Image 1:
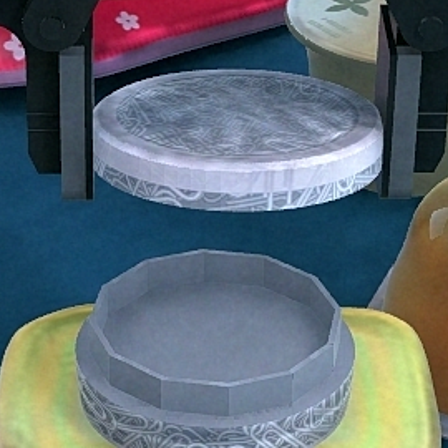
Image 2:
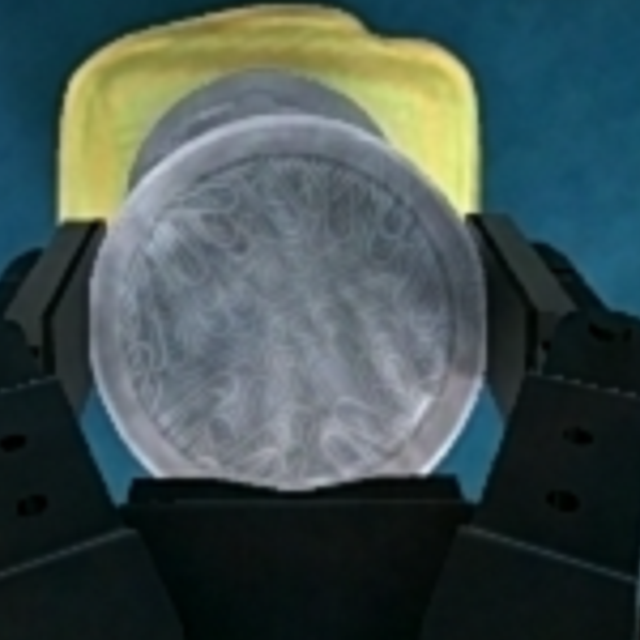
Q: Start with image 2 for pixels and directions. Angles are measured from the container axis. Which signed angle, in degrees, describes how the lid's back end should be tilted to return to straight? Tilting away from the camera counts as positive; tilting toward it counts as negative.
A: +8°
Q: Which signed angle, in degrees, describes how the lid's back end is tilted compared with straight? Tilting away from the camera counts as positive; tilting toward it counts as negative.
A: -8°
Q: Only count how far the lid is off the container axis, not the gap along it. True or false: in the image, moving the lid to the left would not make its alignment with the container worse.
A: True
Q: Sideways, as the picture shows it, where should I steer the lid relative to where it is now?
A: Further left
